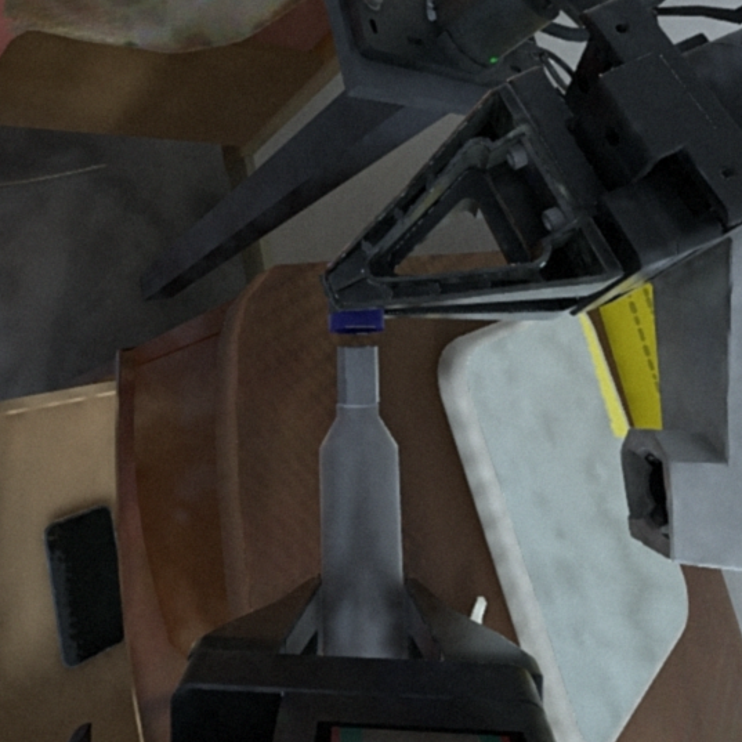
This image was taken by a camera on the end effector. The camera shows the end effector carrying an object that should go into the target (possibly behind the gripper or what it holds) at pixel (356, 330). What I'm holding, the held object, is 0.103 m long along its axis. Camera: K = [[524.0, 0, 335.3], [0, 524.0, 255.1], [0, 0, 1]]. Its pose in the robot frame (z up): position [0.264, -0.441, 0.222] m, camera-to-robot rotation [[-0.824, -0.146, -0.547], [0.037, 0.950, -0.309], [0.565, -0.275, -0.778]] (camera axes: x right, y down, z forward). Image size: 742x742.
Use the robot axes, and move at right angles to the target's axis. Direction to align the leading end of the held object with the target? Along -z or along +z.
+z
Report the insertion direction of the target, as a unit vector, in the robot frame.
[0.00, -1.00, 0.04]
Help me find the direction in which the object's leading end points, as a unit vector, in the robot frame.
[0.10, -0.98, 0.17]
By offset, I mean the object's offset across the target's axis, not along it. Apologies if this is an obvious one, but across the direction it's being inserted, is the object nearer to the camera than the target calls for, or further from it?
further
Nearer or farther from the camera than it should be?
farther
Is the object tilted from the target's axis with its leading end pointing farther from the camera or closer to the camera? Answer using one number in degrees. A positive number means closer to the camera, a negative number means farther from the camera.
9
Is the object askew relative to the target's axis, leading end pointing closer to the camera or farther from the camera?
Closer
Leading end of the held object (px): (357, 346)
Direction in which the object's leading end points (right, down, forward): [-0.02, -0.99, 0.12]
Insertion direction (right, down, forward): [-0.02, -0.96, 0.28]
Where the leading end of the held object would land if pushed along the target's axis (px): (356, 334)
